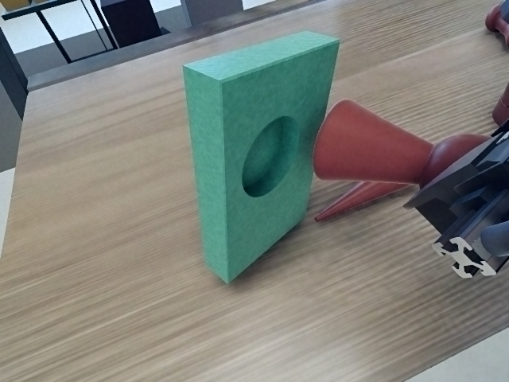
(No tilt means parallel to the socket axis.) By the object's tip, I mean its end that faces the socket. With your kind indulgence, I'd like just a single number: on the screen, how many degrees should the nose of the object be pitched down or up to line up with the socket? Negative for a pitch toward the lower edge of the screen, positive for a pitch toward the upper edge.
+7°
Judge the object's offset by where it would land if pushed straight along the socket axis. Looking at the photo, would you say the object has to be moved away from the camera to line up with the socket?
No
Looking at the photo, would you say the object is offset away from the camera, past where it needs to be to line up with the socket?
Yes
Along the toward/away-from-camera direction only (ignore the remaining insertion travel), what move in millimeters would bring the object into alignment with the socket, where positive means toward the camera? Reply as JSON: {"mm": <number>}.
{"mm": 17.7}
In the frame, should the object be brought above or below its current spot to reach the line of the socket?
Below
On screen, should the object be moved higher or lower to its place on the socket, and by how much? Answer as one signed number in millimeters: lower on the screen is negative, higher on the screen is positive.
-19.5 mm
